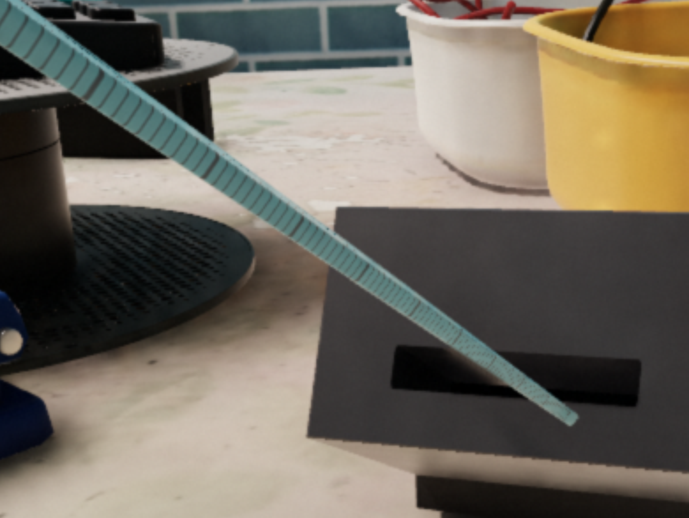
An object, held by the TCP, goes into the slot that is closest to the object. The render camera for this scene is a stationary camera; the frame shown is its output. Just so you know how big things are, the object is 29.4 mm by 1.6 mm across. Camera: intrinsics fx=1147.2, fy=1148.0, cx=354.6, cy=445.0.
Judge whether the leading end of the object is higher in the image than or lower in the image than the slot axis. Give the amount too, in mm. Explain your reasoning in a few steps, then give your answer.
Leading end at (484, 352), slot at (511, 374)
Gap along the axis ≈ 14.2 mm
Pushed straight in, it lands at (509, 373)
Its miss has a component of 1.4 px up in the image
Scale that way ≈ 7.27 px/mm
Offset = 1.4 / 7.27 = 0.2 mm
=> Higher, 0.2 mm
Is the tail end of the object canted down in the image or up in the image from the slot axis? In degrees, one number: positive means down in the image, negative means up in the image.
-1
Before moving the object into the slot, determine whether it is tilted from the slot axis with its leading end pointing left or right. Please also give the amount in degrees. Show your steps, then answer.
Leading end at (484, 352)
50 mm back along its center line: (309, 228)
If it were straight, that would be at (342, 233)
The difference has a component of 33.4 px left
At about 11.18 px/mm, that's 33.4 / 11.18 = 3.0 mm
Its tail end leans asin(3.0 / 50) = 3° that way, so its leading end points right
=> Right, 3°
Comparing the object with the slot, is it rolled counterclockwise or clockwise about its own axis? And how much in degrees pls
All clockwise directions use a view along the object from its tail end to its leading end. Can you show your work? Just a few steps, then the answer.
Across its leading end, its midline runs from (480, 357) to (488, 347)
Matched to the slot, that would run from (484, 359) to (485, 346)
So it's rolled about 32° clockwise
=> Clockwise, 32°
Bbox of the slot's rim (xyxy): [390, 344, 642, 407]
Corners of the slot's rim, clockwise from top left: (395, 344), (642, 359), (637, 407), (390, 388)
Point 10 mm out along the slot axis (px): (494, 360)
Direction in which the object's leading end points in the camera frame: [0.40, 0.14, 0.91]
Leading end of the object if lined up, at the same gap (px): (486, 354)
